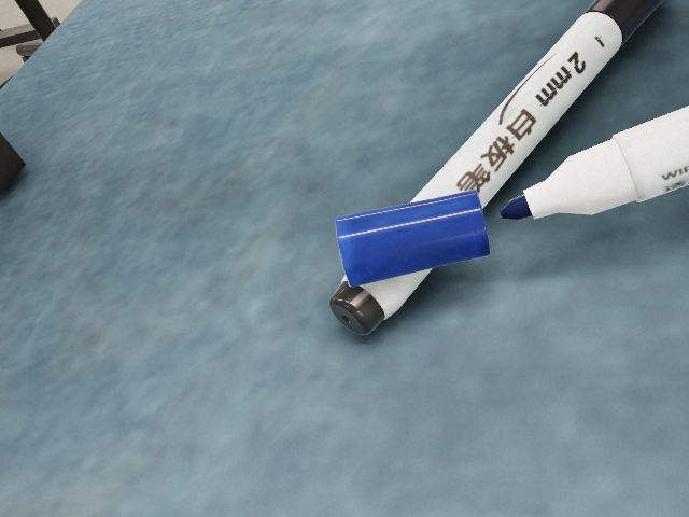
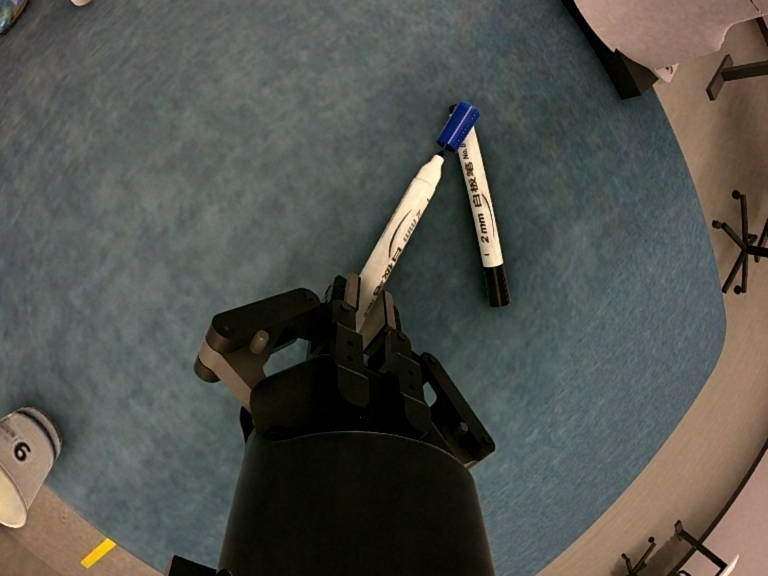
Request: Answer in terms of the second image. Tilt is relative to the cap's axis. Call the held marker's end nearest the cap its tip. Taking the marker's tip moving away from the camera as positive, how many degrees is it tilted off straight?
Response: 12.2°

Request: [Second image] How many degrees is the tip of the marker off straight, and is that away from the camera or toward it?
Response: 12.2°, away from the camera

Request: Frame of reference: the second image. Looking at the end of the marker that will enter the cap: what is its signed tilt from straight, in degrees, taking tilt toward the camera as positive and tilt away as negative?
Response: -12.2°

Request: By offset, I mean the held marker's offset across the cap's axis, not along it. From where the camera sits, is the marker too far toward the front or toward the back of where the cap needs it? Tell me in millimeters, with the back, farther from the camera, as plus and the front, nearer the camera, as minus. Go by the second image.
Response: -2 mm

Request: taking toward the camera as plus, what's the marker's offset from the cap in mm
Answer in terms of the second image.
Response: +2 mm

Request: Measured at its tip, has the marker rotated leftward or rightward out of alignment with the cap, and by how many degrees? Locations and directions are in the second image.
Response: Leftward, 2.0°

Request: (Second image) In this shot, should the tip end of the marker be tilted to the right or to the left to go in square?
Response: It should be tilted to the right.
